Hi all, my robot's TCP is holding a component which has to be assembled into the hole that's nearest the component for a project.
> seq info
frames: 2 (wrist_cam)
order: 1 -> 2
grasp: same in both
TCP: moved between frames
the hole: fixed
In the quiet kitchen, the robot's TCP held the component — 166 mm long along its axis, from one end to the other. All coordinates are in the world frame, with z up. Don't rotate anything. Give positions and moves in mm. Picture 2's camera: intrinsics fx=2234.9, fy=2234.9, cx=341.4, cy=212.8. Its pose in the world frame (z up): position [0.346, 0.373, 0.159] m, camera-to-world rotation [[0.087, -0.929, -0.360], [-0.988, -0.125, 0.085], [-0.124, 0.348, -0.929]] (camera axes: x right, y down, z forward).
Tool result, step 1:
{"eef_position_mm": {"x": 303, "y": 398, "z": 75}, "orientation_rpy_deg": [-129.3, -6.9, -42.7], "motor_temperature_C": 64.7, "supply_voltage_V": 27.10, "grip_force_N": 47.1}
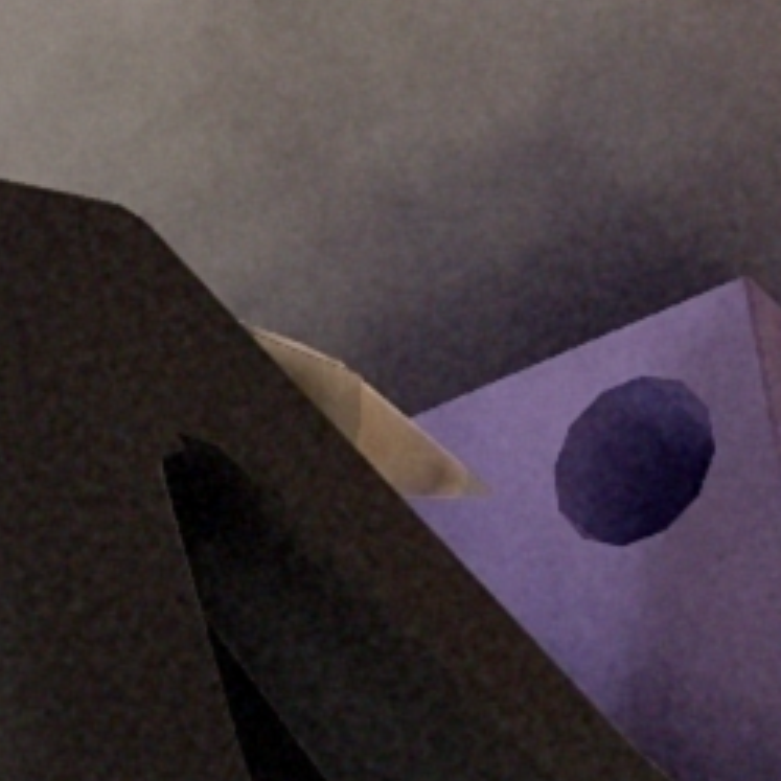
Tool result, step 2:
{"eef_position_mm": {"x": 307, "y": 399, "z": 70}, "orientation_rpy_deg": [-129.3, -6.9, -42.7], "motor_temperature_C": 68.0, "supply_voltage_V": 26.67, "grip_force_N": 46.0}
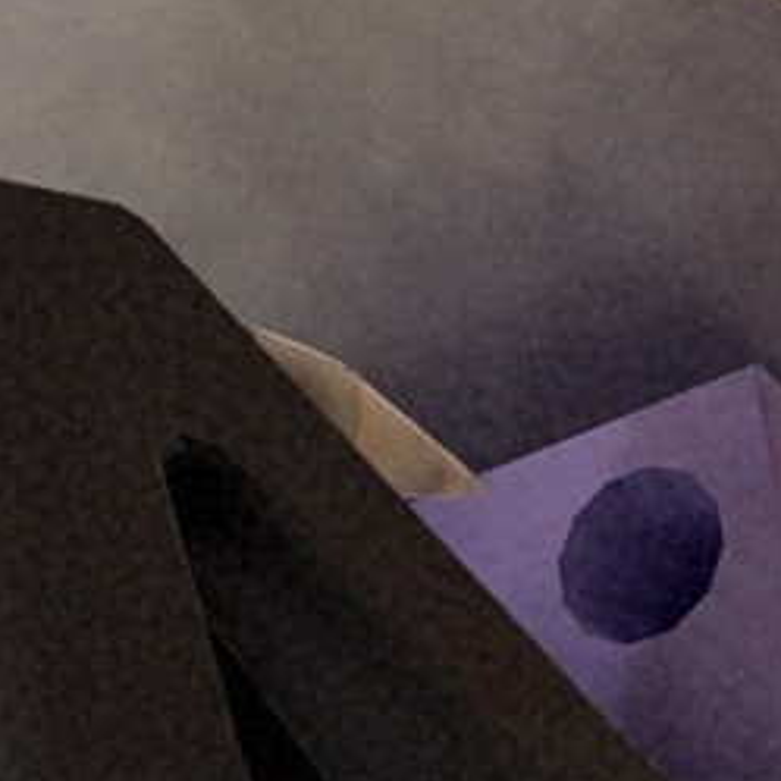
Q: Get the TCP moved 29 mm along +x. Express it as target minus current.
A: {"x": 29, "y": 0, "z": 0}

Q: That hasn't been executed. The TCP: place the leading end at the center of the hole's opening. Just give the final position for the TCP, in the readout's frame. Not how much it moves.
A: {"x": 305, "y": 391, "z": 70}
